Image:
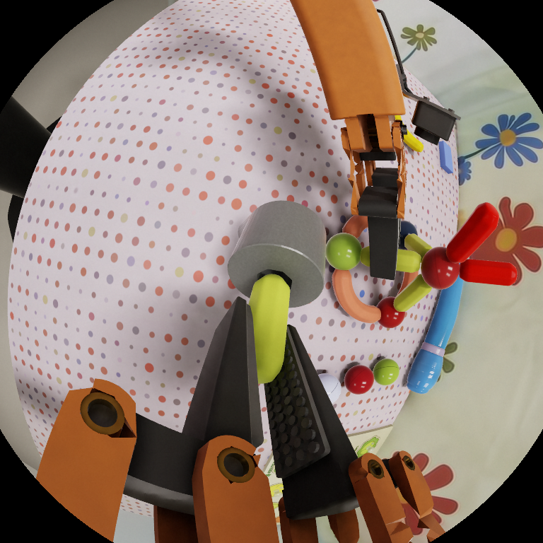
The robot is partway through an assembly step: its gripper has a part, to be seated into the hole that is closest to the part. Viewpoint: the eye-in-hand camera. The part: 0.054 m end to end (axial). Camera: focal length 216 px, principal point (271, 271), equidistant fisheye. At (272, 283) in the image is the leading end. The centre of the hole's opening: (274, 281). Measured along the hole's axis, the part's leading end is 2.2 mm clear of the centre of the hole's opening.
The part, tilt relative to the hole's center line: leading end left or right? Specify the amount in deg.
2 degrees left
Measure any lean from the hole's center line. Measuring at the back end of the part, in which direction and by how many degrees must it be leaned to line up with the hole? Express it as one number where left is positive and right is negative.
+2°
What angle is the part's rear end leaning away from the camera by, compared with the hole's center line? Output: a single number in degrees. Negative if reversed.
-13
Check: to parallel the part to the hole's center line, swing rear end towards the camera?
No
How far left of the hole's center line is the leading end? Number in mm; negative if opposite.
0.5
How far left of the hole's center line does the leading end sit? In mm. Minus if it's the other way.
0.5
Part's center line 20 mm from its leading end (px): (267, 310)
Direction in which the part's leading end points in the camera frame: [0.12, -0.59, 0.80]
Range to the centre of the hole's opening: 11.6 cm
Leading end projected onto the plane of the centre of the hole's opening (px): (273, 279)
